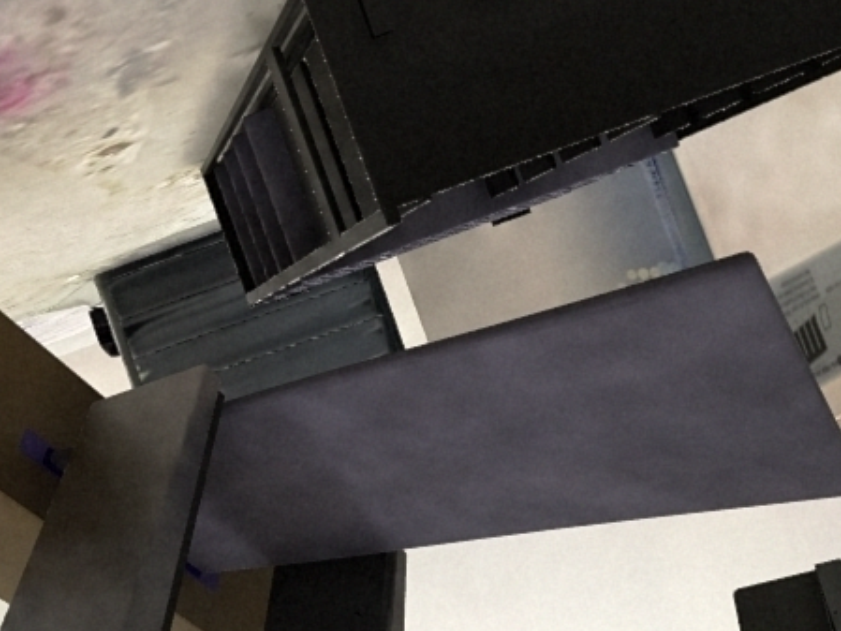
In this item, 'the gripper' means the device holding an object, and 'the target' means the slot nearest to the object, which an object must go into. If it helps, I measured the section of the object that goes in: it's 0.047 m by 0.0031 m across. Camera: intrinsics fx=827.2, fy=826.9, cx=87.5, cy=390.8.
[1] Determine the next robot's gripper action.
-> It's lined up and straight, so push it straight in.

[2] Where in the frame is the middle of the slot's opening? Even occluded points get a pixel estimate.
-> [128, 517]

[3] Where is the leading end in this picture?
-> [131, 516]

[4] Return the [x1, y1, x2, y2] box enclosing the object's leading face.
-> [47, 451, 204, 574]

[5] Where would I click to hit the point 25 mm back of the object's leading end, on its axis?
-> [230, 497]

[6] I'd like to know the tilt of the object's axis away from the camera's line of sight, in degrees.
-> 47

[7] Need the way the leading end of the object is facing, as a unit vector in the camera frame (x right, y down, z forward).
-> [-0.68, 0.24, 0.70]

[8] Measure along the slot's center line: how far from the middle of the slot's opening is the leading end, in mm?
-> 1 mm

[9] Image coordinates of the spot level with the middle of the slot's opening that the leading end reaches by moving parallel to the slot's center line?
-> [128, 516]
